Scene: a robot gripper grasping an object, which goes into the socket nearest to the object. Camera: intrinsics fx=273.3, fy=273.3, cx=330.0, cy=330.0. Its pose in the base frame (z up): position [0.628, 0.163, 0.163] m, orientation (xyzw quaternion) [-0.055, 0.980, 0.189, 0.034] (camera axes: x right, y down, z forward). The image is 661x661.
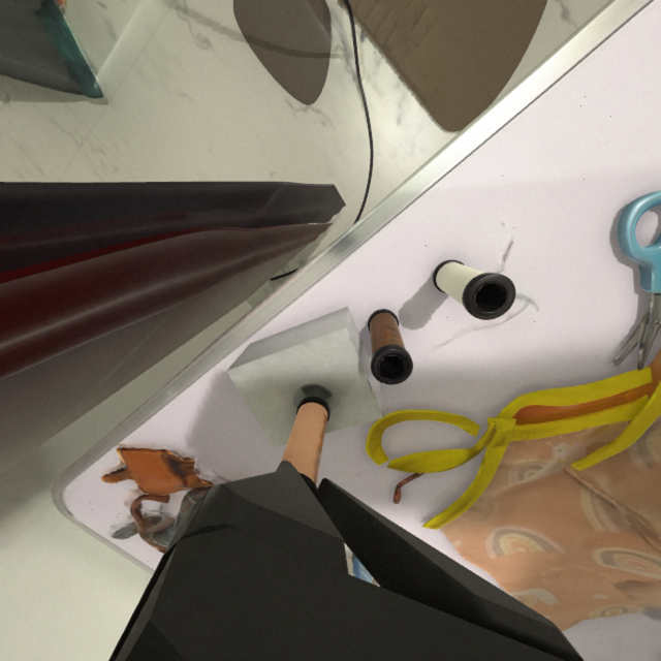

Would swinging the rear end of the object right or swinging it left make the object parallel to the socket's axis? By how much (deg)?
0 degrees
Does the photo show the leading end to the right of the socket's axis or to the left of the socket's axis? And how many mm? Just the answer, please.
right, 1.1 mm
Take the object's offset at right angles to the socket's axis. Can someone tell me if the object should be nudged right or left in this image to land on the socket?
It should be nudged left.
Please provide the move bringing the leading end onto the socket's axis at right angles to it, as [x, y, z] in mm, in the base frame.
[0.5, -4.9, 0.0]
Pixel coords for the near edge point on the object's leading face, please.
(317, 395)
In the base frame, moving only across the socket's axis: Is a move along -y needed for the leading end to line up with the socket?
yes
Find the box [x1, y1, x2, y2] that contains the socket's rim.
[293, 383, 334, 418]
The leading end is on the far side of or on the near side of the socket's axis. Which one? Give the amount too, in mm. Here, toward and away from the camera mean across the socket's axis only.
far side, 4.8 mm
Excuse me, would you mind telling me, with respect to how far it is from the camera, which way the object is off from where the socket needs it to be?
Too far from the camera
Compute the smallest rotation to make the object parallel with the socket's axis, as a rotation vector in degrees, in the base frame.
[-1, 0, 0]
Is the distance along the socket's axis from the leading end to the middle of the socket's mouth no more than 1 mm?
yes
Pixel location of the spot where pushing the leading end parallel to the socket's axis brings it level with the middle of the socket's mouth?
(314, 409)
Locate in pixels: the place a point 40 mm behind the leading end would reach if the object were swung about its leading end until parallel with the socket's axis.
(300, 469)
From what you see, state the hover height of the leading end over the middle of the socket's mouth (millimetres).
0.4 mm
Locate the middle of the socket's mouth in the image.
(313, 401)
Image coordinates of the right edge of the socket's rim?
(334, 406)
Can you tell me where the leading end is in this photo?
(314, 409)
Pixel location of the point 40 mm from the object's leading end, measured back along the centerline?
(301, 468)
